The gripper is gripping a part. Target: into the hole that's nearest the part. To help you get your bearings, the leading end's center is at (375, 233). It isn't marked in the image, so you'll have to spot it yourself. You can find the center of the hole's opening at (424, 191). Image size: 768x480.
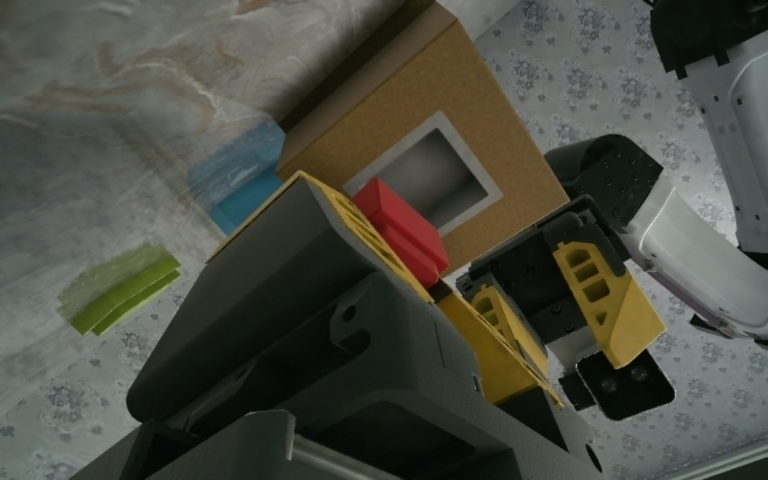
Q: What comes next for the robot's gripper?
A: Twist the part 5 degrees clockwise, as seen from its tail end. Shift the part 20.3 mm right and 2.2 mm closer to the camera. Then slide it straight in.
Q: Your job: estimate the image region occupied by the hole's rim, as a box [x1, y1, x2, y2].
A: [357, 126, 489, 244]
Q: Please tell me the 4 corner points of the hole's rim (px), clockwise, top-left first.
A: (357, 187), (437, 126), (489, 195), (414, 244)
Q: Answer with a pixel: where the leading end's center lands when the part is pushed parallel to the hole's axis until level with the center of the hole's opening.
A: (372, 207)
